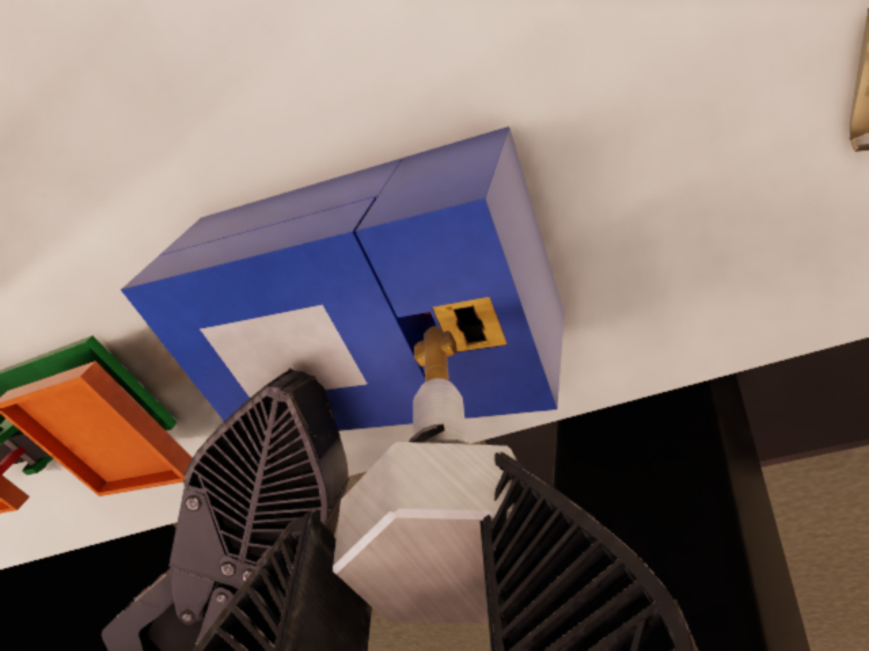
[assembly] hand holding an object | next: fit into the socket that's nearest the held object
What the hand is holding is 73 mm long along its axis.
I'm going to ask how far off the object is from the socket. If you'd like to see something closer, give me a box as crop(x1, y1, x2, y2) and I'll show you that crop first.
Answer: crop(300, 210, 520, 430)
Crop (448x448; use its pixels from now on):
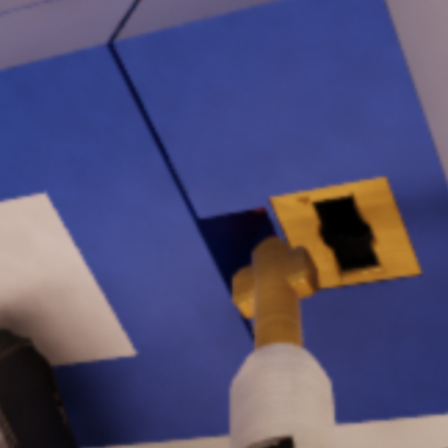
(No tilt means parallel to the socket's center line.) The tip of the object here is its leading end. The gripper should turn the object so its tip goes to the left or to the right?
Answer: So the tip goes to the right.
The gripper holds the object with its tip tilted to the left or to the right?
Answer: The tip is tilted to the left.
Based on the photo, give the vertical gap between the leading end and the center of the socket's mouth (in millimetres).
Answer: 10 mm
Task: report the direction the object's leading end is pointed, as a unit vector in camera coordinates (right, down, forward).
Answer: [-0.03, -0.60, 0.80]
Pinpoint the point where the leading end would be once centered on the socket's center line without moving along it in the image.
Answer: [334, 279]
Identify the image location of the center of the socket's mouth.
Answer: [345, 236]
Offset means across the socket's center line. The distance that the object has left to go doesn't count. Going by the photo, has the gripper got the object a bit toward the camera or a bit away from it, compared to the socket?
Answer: A bit toward the camera, 3 mm.
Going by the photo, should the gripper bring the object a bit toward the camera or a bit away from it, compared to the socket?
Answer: A bit away from the camera, 3 mm.
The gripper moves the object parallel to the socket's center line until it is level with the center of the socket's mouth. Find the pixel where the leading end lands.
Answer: [288, 202]
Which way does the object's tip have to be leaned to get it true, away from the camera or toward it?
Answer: Toward
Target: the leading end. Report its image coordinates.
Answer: [273, 244]
